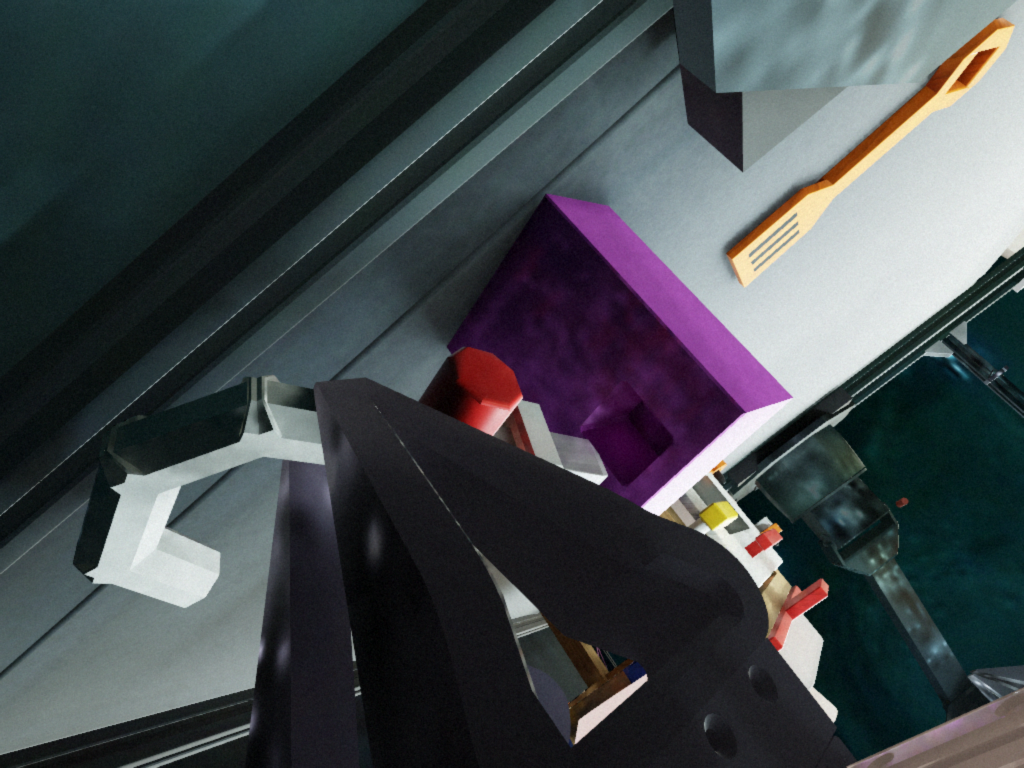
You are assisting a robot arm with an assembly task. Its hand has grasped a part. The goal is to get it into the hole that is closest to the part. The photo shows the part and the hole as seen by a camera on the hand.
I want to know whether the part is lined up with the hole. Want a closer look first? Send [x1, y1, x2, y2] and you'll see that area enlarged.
[550, 330, 830, 610]
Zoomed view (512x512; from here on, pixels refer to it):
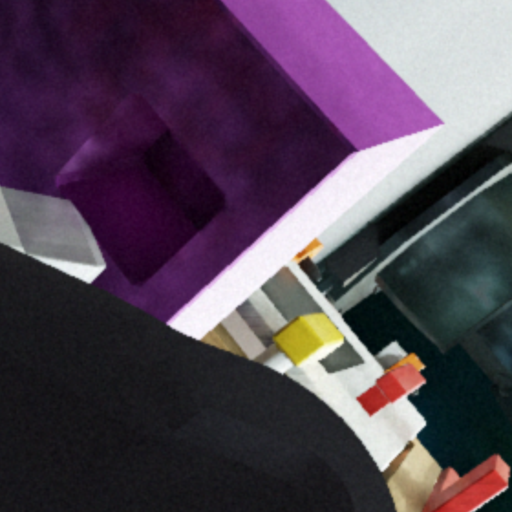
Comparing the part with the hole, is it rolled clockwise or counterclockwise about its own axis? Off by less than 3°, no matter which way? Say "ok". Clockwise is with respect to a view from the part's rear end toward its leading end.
ok
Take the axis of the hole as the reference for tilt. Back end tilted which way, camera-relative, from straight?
Away from the camera.
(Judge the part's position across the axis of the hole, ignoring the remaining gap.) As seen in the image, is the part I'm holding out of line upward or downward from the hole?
downward
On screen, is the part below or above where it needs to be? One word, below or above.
below
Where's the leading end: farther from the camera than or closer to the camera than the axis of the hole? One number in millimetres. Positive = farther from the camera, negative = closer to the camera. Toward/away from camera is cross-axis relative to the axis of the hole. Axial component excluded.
-3
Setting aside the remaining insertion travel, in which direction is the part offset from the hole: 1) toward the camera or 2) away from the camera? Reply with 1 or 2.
1
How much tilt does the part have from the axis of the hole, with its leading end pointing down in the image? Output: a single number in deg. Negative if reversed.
+21
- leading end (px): (84, 261)
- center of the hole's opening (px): (135, 190)
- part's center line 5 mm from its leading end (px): (52, 255)
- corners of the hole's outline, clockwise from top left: (134, 87), (230, 201), (136, 291), (51, 180)
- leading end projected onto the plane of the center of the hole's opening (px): (170, 231)
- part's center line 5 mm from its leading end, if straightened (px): (59, 269)
